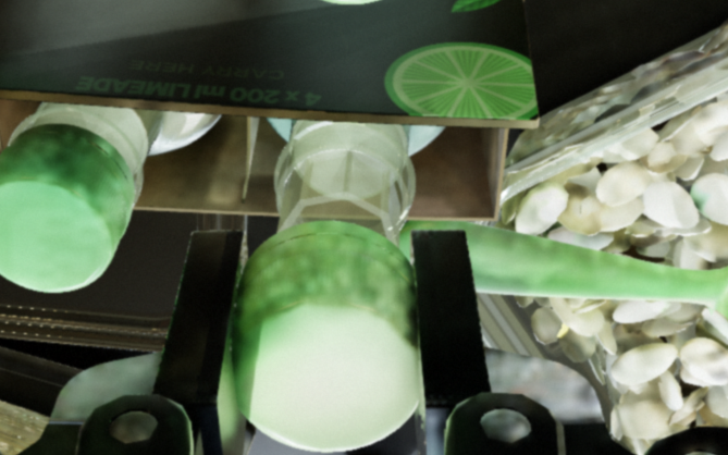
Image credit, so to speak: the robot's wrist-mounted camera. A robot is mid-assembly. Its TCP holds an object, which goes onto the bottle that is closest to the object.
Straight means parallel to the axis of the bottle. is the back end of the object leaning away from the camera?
no
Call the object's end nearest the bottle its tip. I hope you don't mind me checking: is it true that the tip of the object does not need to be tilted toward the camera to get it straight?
No
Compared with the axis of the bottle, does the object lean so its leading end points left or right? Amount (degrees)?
3° left
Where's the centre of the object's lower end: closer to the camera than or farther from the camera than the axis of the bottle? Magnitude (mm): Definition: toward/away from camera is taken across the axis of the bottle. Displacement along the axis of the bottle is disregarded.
13.5 mm closer
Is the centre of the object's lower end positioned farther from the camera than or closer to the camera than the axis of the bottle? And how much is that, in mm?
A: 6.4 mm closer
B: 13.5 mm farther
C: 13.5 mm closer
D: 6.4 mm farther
C
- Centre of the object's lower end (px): [328, 298]
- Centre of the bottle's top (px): [337, 242]
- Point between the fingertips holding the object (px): [329, 288]
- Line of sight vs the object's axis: 35°
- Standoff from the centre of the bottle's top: 32.6 mm
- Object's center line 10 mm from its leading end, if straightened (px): [322, 345]
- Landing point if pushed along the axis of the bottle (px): [342, 174]
